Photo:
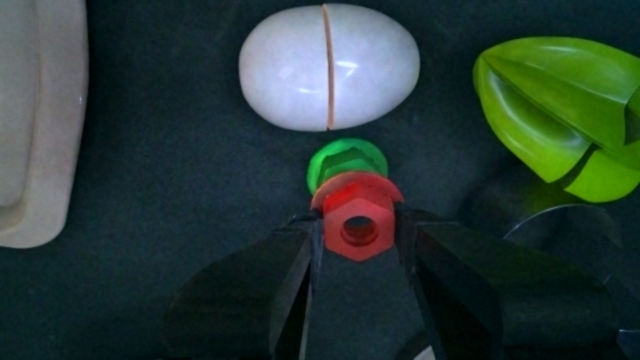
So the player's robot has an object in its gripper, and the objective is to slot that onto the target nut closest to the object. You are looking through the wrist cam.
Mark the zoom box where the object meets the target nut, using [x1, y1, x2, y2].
[310, 140, 450, 280]
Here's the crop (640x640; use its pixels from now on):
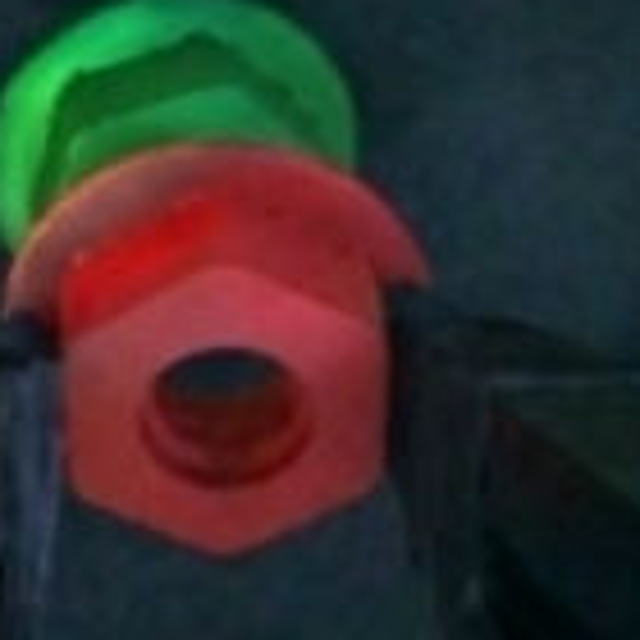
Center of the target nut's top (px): (191, 228)
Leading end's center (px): (216, 321)
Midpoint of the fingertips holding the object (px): (215, 347)
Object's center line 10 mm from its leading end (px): (223, 395)
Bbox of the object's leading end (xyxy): [2, 133, 431, 489]
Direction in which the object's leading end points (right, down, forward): [0.02, -0.50, 0.87]
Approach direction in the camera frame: [-0.09, -0.47, 0.88]
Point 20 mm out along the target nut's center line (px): (233, 357)
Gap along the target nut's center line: 12.0 mm
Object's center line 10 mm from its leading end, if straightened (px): (238, 391)
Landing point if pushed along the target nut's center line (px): (192, 247)

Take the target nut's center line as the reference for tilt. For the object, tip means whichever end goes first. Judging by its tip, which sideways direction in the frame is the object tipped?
Right

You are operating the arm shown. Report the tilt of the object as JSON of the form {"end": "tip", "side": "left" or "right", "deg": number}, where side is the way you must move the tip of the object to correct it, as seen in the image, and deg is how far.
{"end": "tip", "side": "left", "deg": 6.9}

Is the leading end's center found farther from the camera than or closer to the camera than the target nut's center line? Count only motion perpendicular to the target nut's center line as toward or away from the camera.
Farther

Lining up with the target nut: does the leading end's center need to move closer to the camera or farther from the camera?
Closer
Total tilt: 6.9 degrees
